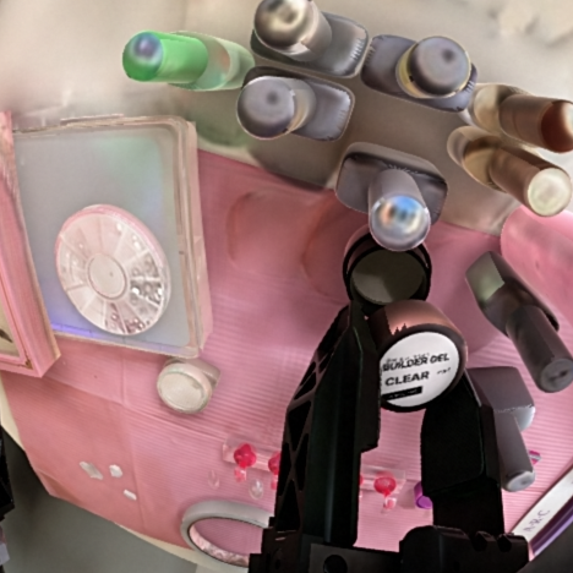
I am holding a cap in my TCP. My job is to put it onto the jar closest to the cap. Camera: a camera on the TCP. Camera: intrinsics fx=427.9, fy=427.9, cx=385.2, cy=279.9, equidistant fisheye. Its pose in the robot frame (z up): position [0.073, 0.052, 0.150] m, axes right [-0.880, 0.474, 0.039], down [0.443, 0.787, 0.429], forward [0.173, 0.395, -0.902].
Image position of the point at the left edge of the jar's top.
(345,290)
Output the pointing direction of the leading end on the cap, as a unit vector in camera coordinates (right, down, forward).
[-0.30, -0.40, 0.87]
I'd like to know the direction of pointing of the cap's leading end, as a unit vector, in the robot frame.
[0.24, -0.11, -0.96]
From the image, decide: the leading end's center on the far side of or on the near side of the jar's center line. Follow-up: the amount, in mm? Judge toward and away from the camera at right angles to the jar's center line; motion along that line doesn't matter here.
13.1 mm to the far side
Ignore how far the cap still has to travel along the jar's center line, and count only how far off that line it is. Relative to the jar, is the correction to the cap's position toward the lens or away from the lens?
Toward the lens
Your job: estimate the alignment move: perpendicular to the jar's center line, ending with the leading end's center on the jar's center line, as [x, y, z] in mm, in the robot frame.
[-2.6, -13.0, 0.0]
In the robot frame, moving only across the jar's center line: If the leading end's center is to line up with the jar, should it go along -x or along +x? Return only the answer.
-x
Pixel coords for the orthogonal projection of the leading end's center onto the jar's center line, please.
(391,315)
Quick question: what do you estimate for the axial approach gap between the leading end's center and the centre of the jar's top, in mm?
22.8
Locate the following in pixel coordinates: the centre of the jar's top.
(388,285)
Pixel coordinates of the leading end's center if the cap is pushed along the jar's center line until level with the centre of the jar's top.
(398,313)
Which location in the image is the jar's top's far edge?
(393,322)
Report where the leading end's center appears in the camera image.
(402,346)
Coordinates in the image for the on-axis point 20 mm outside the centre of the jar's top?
(391,311)
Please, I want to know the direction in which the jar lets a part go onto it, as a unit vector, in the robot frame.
[0.00, 0.00, -1.00]
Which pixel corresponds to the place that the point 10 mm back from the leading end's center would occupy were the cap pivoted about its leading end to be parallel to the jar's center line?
(404,363)
